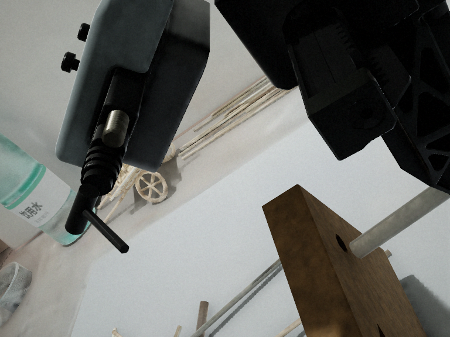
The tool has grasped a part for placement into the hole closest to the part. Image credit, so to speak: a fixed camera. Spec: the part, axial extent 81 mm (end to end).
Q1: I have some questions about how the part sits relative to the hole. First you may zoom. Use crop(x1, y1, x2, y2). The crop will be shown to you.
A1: crop(290, 160, 410, 280)
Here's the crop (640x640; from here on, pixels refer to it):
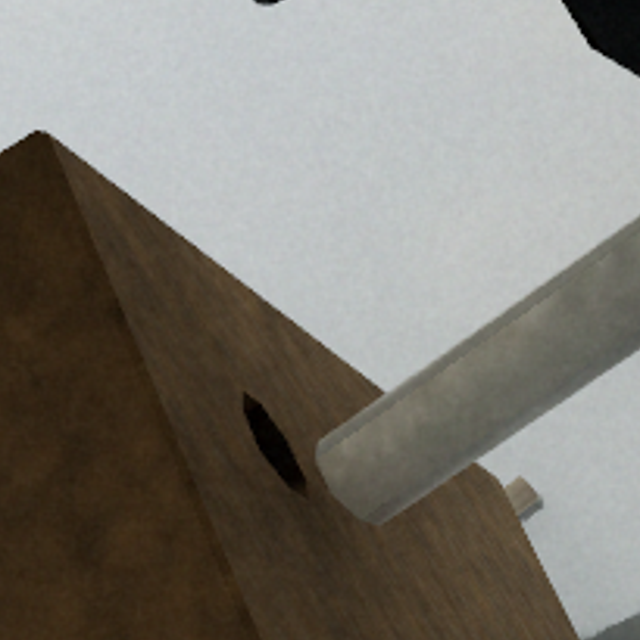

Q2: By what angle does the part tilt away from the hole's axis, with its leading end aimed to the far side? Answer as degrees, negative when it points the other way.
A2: 9

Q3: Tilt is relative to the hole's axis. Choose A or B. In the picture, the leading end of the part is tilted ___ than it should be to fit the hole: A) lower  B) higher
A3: A

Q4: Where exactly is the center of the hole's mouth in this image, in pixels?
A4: (274, 445)

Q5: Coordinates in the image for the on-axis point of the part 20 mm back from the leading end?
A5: (573, 326)

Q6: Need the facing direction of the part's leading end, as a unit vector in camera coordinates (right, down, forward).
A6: [-0.64, 0.61, 0.46]

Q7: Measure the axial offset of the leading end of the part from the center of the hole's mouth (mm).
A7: 2.8 mm

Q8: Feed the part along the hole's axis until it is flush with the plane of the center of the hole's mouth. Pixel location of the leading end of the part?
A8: (313, 502)

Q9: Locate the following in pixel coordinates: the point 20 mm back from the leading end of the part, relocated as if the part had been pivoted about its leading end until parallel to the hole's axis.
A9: (599, 347)
